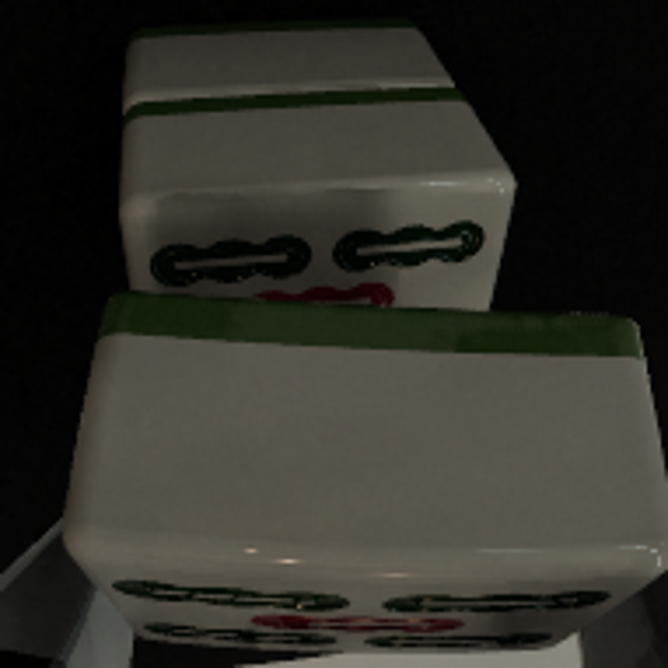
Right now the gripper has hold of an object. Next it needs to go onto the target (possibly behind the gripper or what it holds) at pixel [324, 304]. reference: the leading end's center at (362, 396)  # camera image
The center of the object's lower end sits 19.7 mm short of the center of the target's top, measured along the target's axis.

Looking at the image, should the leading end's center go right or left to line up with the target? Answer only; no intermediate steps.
left
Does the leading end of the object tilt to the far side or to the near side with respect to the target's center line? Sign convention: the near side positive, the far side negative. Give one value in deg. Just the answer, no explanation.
10
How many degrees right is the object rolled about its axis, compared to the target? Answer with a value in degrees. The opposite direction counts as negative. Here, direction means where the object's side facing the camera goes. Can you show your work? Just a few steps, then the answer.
Across its leading end, its midline runs from (130, 381) to (586, 401)
Matched to the target, that would run from (129, 378) to (584, 404)
So it's rolled about 2° left
=> -2
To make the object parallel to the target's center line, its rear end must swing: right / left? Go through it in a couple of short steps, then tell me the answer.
Leading end at (362, 396)
20 mm back along its center line: (361, 604)
If it were straight, that would be at (416, 581)
The difference has a component of 59.9 px left
At about 12.32 px/mm, that's 59.9 / 12.32 = 4.9 mm
Its rear end leans asin(4.9 / 20) = 14° that way, so its leading end points right
=> right
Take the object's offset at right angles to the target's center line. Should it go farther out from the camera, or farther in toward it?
Farther out from the camera, 6.4 mm.
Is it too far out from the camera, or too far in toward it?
Too far in toward the camera, 6.4 mm.
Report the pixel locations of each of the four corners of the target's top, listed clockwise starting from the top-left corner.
(123, 200), (526, 180), (475, 379), (147, 409)
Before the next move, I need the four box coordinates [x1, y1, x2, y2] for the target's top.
[123, 180, 526, 409]
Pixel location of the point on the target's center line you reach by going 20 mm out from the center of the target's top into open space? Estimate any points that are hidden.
(360, 440)
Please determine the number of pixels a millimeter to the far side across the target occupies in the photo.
6.1
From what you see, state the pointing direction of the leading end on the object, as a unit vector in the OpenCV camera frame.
[0.01, -0.76, 0.65]
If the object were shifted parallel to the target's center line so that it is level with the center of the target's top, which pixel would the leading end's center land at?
(325, 261)
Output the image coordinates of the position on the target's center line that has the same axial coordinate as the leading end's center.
(360, 438)
